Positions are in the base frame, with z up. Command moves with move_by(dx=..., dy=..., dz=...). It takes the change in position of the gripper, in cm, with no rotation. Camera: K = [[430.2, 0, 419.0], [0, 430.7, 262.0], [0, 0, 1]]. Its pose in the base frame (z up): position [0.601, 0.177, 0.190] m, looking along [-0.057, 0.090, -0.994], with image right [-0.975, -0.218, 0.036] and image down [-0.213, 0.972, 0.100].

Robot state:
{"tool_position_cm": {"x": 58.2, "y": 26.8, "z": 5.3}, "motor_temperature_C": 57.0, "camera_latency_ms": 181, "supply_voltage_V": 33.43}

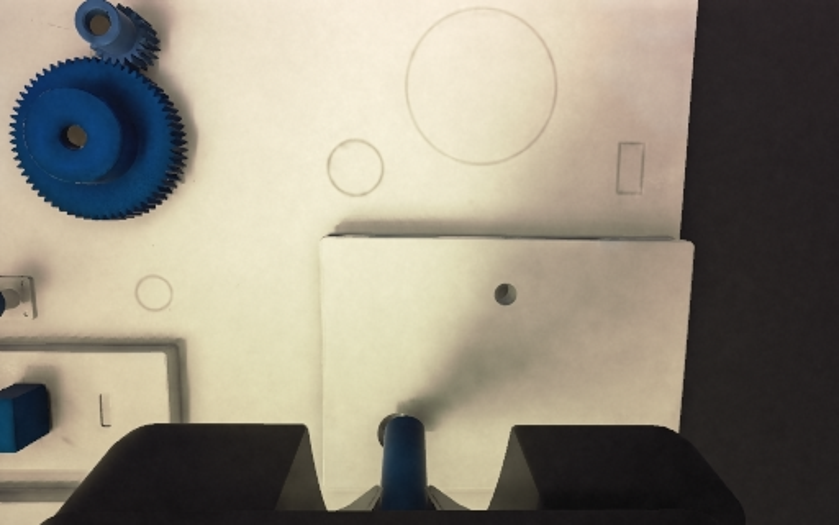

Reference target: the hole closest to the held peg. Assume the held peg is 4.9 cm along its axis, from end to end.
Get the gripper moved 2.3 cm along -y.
move_by(dx=0.0, dy=-2.3, dz=0.0)
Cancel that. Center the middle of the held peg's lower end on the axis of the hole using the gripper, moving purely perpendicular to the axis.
move_by(dx=0.3, dy=0.4, dz=0.0)
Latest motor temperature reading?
57.0 C
